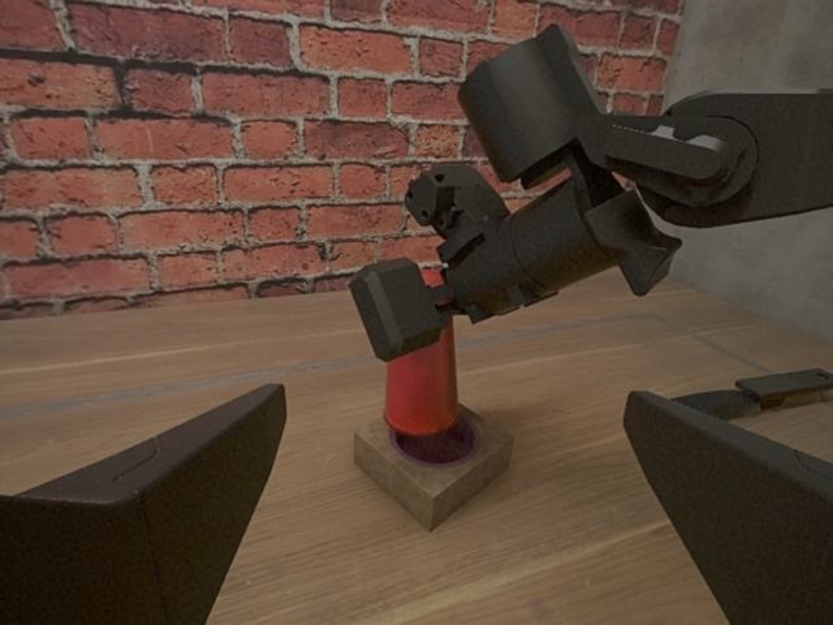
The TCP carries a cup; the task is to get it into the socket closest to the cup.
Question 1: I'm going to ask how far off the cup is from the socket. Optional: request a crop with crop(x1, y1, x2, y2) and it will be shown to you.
crop(320, 330, 500, 510)
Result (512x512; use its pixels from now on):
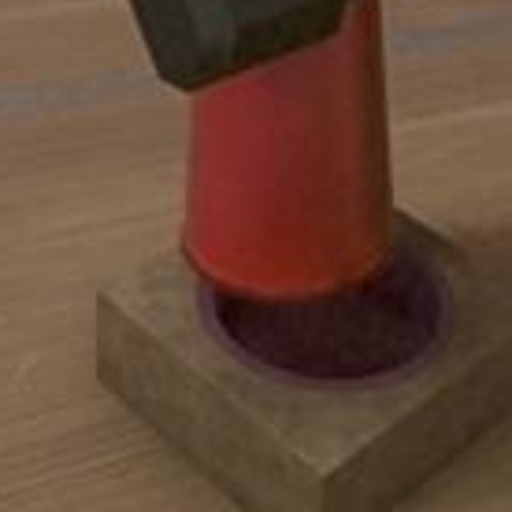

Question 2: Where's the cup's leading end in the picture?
(288, 236)

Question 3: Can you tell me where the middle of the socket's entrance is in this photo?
(326, 297)

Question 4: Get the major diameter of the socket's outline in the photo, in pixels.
230 px

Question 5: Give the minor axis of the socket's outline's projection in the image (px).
151 px

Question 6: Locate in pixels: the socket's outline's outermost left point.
(212, 285)

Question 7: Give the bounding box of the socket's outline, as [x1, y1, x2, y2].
[212, 227, 441, 379]

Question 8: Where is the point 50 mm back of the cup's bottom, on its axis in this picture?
(288, 108)

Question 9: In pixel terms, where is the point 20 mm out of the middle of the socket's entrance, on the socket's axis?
(331, 251)

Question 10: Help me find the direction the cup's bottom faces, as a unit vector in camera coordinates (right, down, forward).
[0.01, 0.93, 0.37]

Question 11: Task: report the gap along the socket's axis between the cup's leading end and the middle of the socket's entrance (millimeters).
24 mm

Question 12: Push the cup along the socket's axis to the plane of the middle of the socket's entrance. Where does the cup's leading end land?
(284, 291)

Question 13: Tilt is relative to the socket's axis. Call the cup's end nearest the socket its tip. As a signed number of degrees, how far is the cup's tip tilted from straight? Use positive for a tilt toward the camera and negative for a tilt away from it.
+2°

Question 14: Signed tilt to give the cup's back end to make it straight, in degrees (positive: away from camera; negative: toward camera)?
-2°

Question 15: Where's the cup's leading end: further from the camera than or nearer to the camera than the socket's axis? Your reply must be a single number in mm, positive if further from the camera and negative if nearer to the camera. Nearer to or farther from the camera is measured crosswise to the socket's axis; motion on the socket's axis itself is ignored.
1

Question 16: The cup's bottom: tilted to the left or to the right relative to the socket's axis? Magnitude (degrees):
right, 4°

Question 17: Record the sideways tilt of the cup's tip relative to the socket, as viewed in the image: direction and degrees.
Right, 4°
